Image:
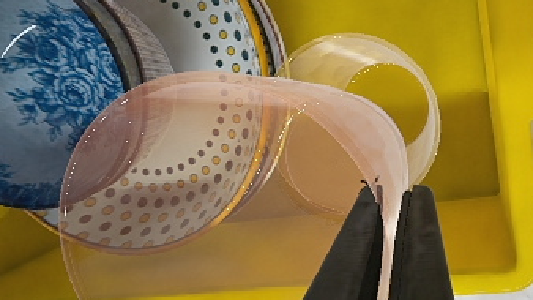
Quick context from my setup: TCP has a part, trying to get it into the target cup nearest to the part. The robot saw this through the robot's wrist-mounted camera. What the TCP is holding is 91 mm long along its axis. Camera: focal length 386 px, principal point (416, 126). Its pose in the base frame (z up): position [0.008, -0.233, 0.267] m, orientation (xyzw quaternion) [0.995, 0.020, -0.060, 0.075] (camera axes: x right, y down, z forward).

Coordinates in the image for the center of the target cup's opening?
(349, 126)

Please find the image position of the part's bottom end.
(340, 159)

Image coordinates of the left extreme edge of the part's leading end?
(277, 157)

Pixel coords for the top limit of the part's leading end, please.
(338, 92)

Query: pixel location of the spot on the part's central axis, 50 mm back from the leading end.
(294, 195)

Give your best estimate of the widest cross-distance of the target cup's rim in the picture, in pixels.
174 px

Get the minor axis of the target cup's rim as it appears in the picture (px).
165 px

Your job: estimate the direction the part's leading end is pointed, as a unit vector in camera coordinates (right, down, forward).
[0.12, -0.16, 0.98]

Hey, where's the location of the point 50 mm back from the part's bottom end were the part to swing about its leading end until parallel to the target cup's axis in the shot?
(293, 194)

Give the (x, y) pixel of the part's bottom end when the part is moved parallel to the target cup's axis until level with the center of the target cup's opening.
(342, 158)

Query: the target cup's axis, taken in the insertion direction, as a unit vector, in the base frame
[0.00, 0.00, -1.00]

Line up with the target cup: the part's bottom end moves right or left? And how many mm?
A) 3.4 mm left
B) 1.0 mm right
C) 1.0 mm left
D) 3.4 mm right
D

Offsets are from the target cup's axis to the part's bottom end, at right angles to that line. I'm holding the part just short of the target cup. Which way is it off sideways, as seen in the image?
Left.

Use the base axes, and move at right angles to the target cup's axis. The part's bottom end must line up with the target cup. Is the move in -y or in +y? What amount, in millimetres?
+y, 15.3 mm

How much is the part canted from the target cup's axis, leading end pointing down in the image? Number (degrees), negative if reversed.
-1

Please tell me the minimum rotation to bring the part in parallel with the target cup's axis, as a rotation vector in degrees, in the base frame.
[-1, 0, 0]

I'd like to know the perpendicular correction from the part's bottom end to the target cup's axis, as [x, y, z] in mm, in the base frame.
[2.9, 15.3, 0.0]

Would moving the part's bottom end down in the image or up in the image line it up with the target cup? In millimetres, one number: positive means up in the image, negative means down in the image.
15.2

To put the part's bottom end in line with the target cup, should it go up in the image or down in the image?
Up

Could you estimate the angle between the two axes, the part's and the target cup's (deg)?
1 degree
